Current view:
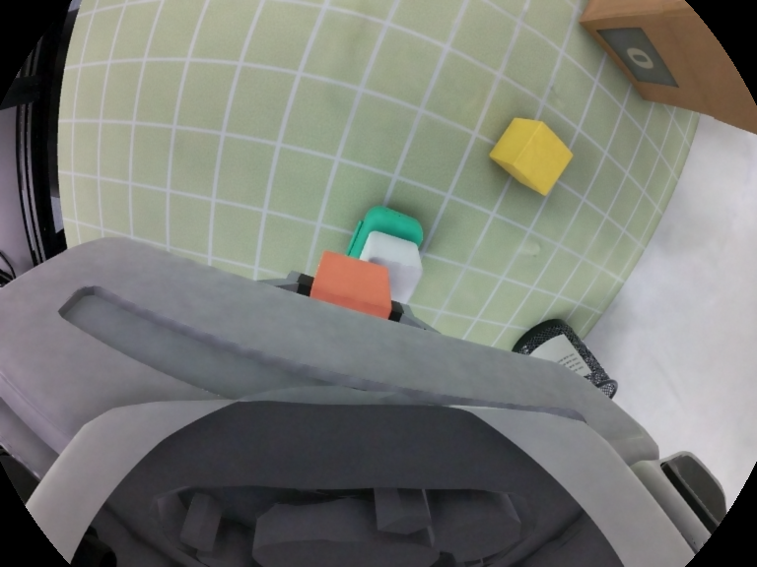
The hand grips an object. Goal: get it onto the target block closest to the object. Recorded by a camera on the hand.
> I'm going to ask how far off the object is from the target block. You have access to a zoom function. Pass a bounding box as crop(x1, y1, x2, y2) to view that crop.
crop(210, 180, 490, 460)
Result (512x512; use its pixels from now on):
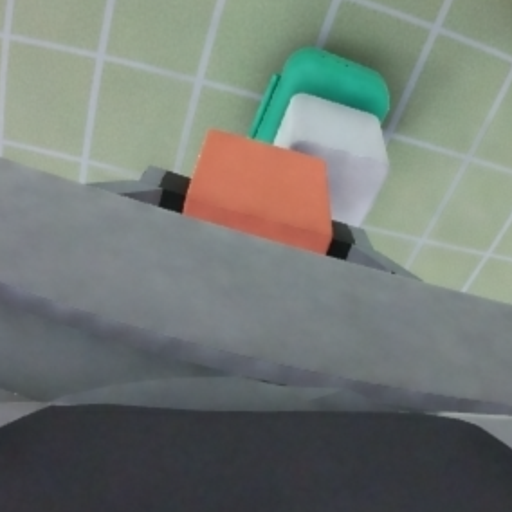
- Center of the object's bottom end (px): (254, 193)
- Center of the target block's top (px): (324, 194)
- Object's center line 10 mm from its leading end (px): (250, 213)
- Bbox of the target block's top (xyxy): [257, 135, 394, 245]
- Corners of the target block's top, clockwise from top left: (291, 135), (394, 165), (353, 245), (257, 221)
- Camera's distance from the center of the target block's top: 16.3 cm
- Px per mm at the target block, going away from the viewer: 2.7
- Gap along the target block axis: 4.3 mm
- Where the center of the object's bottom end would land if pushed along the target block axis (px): (254, 185)
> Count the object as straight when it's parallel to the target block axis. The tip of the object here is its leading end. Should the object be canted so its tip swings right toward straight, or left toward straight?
Left
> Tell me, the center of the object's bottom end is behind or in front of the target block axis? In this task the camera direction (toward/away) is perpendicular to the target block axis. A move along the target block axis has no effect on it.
In front
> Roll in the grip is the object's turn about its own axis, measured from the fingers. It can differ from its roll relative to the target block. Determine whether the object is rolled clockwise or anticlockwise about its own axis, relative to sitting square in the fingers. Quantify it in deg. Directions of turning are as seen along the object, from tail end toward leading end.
Anticlockwise, 4°
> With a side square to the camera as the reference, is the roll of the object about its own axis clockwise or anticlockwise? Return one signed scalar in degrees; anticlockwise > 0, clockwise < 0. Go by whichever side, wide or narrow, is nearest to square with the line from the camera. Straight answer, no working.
-5
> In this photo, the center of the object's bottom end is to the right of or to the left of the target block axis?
Left
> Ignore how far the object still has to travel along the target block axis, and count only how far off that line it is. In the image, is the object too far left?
Yes
